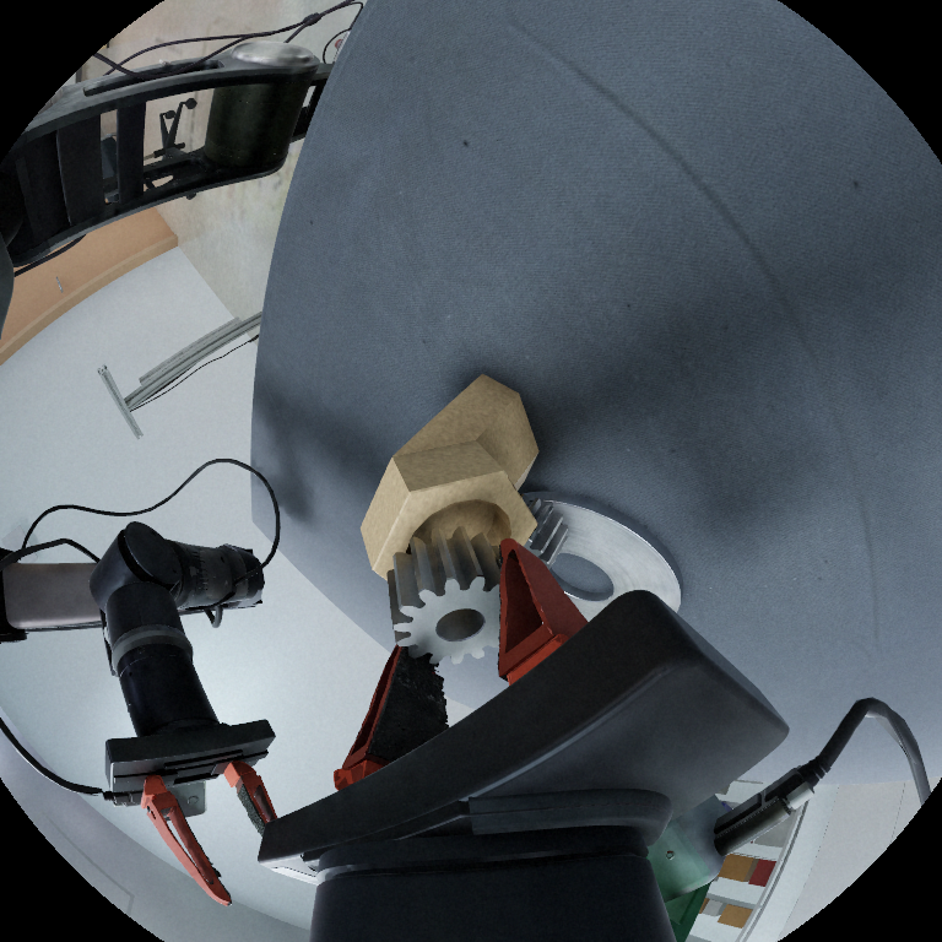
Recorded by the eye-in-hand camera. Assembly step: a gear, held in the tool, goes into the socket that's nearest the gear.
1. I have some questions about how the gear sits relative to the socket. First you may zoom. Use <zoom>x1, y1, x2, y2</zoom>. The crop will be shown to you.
<zoom>260, 390, 560, 690</zoom>
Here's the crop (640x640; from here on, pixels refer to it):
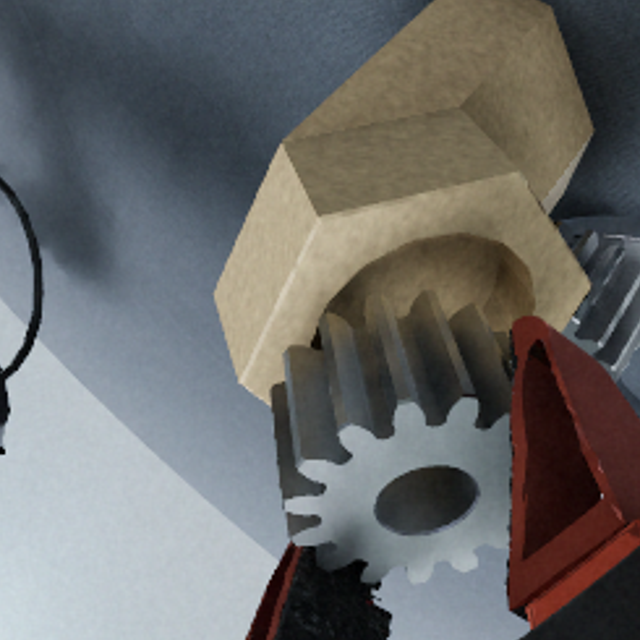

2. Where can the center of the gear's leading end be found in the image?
(395, 391)

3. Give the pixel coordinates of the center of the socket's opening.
(427, 335)

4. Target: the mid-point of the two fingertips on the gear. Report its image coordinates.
(417, 421)

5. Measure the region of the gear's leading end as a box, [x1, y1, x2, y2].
[270, 288, 516, 476]

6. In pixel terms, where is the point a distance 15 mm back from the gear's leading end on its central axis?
(413, 453)

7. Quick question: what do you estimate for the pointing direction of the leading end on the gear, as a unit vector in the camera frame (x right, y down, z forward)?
[-0.23, -0.44, 0.87]

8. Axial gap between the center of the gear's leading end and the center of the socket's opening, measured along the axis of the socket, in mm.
9.4 mm

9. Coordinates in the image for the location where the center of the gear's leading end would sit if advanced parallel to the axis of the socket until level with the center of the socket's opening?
(377, 355)

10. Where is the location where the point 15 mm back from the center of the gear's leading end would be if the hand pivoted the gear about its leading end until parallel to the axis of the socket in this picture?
(428, 454)

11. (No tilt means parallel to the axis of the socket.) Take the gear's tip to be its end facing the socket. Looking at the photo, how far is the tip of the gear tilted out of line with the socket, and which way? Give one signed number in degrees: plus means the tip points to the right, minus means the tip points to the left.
8°

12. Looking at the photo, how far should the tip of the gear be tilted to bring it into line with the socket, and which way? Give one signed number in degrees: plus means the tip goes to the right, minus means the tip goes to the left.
-8°

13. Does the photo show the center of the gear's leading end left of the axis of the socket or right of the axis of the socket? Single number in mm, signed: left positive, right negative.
9.6

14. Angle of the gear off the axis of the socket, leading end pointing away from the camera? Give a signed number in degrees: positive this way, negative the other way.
7

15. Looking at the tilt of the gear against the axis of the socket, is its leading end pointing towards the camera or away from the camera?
Away

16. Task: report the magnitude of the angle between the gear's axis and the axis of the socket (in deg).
10
